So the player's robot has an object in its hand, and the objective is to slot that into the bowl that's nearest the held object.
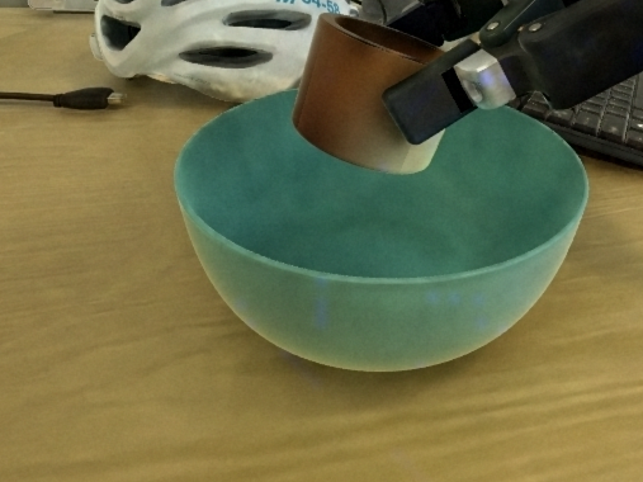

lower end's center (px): [360, 141]
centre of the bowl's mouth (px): [386, 148]
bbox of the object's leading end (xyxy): [290, 111, 427, 176]
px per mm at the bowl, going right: 2.3
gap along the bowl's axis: 9.3 mm
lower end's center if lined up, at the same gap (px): [387, 129]
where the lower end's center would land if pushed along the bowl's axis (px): [360, 161]
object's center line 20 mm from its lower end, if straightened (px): [361, 95]
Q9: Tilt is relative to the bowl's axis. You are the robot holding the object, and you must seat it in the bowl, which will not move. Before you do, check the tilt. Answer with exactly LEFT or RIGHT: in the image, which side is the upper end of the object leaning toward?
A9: RIGHT
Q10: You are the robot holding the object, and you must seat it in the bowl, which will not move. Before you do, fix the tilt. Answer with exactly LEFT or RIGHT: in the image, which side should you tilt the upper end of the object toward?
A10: LEFT
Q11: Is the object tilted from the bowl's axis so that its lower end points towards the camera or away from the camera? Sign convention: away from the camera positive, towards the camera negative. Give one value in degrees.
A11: -6
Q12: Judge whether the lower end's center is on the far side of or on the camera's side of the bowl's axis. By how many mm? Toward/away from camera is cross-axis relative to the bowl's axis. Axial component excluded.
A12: 12.4 mm to the camera's side
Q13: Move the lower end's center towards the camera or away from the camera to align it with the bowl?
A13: away
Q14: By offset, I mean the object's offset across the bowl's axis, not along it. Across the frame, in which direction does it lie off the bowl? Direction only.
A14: left
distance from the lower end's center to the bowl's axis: 16.6 mm
